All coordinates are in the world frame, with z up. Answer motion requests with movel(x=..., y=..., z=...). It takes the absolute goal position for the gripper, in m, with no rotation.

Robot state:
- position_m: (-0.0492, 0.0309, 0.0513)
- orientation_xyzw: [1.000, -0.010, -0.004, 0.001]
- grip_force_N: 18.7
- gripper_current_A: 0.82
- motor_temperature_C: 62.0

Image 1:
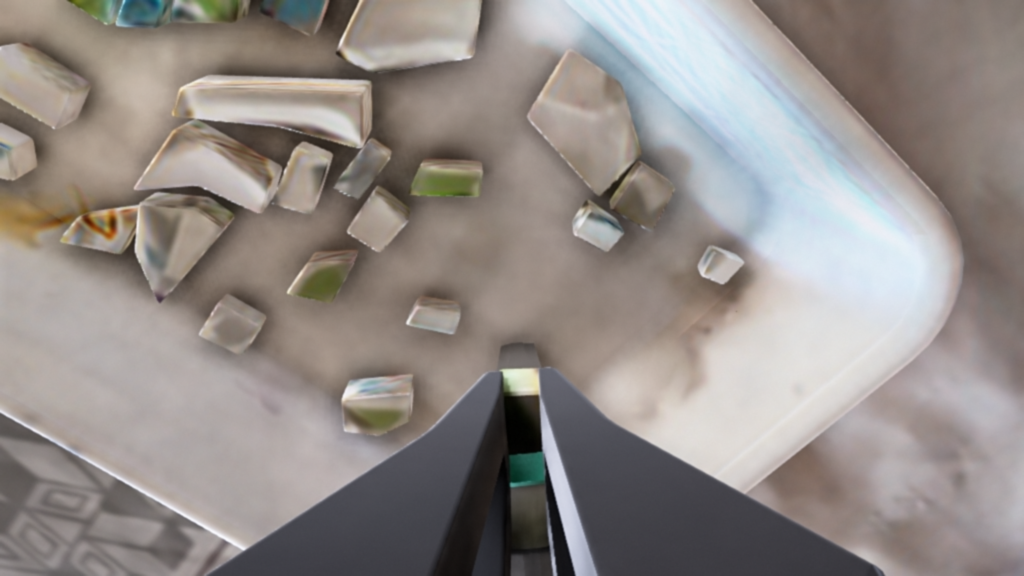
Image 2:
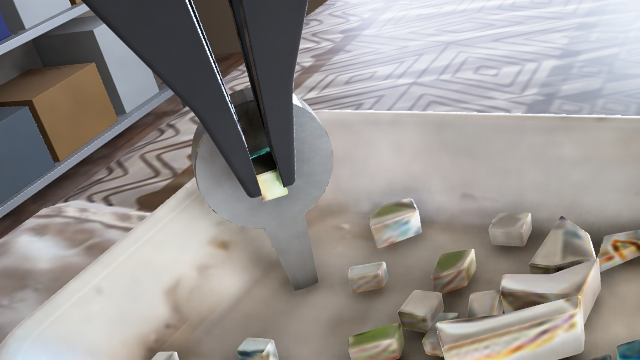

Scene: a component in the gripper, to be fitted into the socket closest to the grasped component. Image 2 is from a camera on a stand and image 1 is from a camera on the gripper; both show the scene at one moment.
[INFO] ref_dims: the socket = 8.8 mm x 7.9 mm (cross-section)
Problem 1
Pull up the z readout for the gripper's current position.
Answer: 0.0513
